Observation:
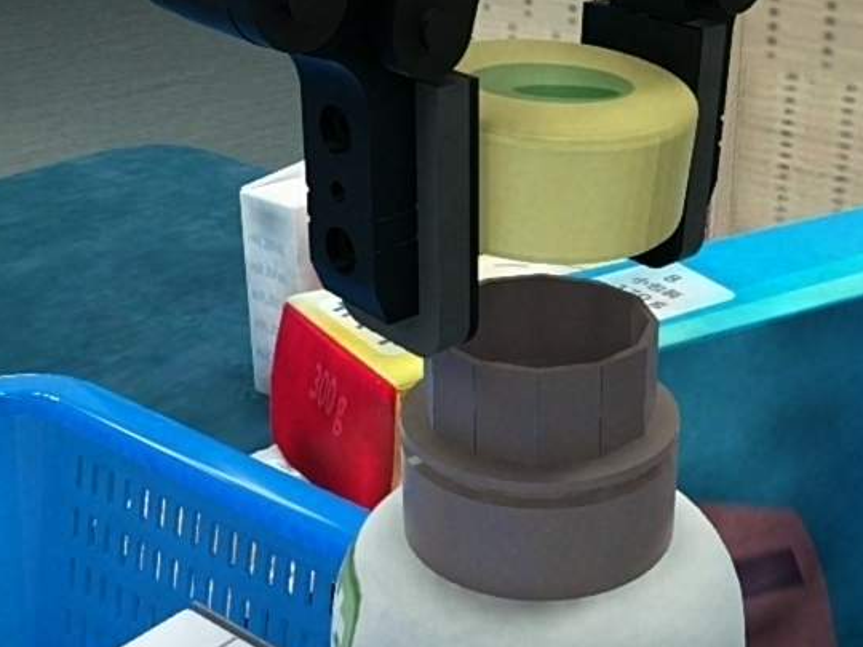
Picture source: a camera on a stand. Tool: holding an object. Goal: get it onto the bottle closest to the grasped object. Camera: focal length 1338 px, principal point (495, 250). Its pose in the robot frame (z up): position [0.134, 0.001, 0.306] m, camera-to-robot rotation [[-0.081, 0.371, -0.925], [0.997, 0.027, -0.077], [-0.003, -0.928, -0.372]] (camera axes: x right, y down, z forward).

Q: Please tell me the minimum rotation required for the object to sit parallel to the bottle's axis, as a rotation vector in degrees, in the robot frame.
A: [5, -5, 0]
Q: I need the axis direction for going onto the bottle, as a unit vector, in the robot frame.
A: [0.00, 0.00, -1.00]
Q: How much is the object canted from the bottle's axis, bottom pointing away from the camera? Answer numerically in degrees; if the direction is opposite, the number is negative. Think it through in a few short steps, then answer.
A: If it were straight, the object would be seen about 70° from end-on
It's seen about 65° from end-on
Its top leans 70 - 65 = 5° nearer to the camera, so its bottom points further from the camera
Answer: 5
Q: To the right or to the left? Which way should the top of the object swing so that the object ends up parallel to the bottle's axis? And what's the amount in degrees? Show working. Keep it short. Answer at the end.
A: Bottom at (538, 202)
10 mm back along its center line: (545, 137)
If it were straight, that would be at (539, 134)
The difference has a component of 6.4 px to the right
At about 7.25 px/mm, that's 6.4 / 7.25 = 0.9 mm
Its top leans asin(0.9 / 10) = 5° that way, so its bottom points to the left
Answer: left, 5°
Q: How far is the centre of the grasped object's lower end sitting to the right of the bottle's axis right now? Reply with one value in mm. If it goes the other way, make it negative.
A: -0.3
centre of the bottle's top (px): (539, 319)
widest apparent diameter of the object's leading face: 284 px
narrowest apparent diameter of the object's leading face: 119 px
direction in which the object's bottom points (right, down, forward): [-0.08, 0.89, 0.45]
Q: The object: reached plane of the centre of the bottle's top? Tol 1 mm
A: no
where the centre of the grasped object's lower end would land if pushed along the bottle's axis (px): (537, 317)
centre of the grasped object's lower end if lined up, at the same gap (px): (540, 204)
